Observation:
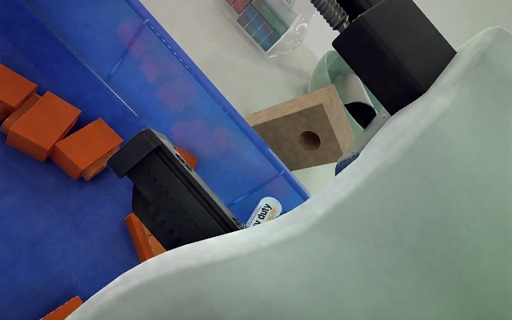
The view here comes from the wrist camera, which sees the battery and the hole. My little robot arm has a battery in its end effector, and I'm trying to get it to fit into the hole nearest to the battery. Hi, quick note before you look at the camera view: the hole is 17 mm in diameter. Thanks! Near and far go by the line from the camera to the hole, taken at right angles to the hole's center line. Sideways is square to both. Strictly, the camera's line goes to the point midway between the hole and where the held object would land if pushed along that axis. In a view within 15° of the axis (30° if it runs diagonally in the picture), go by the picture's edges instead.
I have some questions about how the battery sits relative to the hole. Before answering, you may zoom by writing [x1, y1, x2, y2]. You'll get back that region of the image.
[200, 110, 350, 260]
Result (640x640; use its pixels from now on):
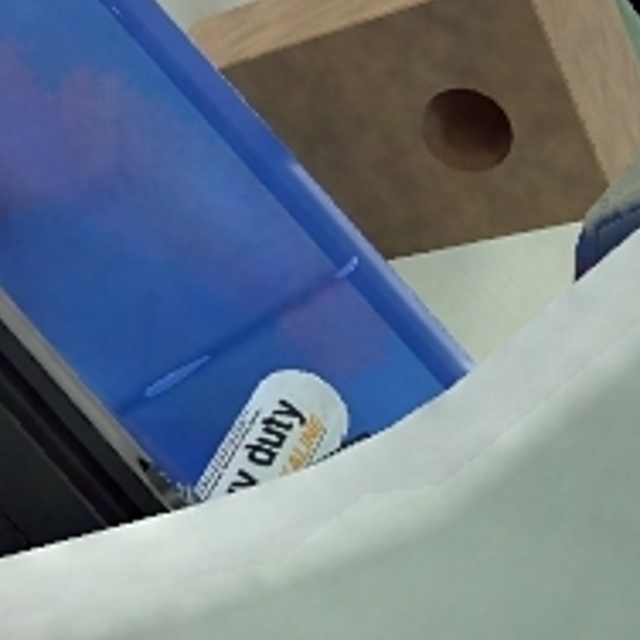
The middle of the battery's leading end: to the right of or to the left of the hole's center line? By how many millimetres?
0 mm
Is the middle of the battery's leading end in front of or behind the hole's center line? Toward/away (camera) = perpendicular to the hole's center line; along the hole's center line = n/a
Behind
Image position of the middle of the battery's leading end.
(302, 409)
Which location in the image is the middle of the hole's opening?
(465, 131)
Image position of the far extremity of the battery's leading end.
(284, 440)
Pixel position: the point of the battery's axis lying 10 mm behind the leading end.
(278, 452)
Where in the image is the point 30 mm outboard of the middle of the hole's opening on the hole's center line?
(414, 220)
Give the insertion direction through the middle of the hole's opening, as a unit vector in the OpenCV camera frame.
[0.41, -0.52, 0.75]
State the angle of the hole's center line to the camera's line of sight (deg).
33°
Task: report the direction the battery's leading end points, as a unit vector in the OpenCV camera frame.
[0.37, -0.47, 0.80]
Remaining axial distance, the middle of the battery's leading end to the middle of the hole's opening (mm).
70 mm
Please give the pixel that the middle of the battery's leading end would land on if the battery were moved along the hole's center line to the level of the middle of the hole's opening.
(444, 163)
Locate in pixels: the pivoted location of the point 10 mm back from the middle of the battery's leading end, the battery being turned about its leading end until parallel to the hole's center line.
(275, 456)
